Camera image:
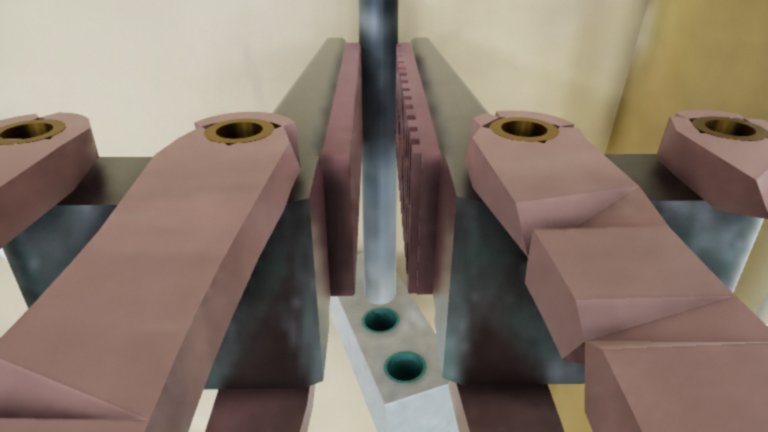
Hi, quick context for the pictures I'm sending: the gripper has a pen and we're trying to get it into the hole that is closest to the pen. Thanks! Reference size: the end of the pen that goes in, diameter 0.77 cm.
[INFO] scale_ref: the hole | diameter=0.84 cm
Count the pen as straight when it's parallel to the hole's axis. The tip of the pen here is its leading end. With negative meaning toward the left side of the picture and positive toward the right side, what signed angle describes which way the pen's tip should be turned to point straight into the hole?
+4°
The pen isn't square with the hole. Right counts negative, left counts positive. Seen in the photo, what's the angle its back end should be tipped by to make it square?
4°
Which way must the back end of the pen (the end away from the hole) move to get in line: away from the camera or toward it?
Toward it
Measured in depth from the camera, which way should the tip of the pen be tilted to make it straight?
Away from the camera
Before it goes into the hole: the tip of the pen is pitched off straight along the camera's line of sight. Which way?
Toward the lens
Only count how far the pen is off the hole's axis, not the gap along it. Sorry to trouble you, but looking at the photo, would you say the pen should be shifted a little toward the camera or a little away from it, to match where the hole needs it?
away
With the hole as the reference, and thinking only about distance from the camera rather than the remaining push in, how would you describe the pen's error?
Closer to the camera than the target
